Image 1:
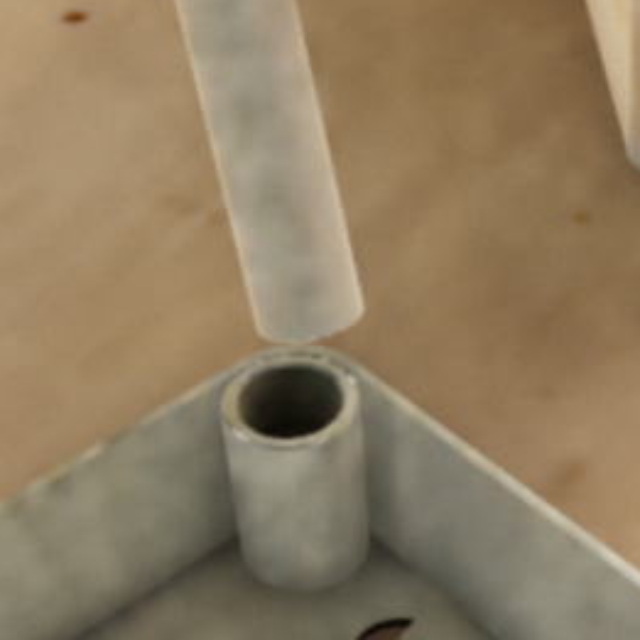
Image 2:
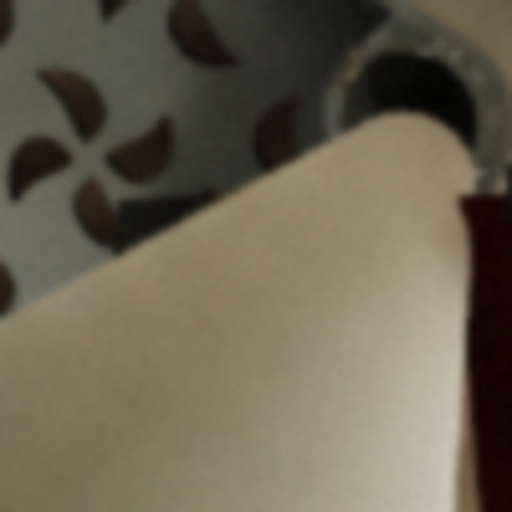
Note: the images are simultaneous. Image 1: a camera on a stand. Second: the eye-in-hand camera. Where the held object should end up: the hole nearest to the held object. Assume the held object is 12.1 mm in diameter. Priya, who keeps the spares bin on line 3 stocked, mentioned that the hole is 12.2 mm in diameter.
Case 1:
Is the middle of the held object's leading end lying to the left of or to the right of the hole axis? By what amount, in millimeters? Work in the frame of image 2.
2.7 mm right

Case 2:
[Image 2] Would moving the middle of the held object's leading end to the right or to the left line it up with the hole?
Left

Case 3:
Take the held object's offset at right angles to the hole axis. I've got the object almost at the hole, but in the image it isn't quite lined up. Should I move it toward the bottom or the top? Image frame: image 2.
top

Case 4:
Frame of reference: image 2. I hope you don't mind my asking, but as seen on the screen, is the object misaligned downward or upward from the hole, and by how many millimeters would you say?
Downward, 2.4 mm

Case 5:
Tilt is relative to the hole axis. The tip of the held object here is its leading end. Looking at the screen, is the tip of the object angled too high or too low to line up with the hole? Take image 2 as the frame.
Too low

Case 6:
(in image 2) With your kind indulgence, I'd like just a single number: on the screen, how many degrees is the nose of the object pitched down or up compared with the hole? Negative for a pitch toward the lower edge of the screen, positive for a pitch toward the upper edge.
-15°
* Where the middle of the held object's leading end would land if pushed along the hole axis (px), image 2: [436, 148]
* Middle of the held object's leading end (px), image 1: [311, 321]
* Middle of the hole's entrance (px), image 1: [289, 399]
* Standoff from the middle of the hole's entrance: 10.4 mm
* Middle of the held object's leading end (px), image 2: [403, 182]
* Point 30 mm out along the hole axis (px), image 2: [300, 221]
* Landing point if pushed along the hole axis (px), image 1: [317, 389]
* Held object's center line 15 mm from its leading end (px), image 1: [281, 197]
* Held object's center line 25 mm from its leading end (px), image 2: [392, 199]

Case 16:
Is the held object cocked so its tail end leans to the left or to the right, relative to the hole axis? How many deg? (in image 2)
13 deg right

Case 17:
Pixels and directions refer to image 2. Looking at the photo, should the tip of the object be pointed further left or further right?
It should be pointed further right.
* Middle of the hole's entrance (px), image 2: [407, 119]
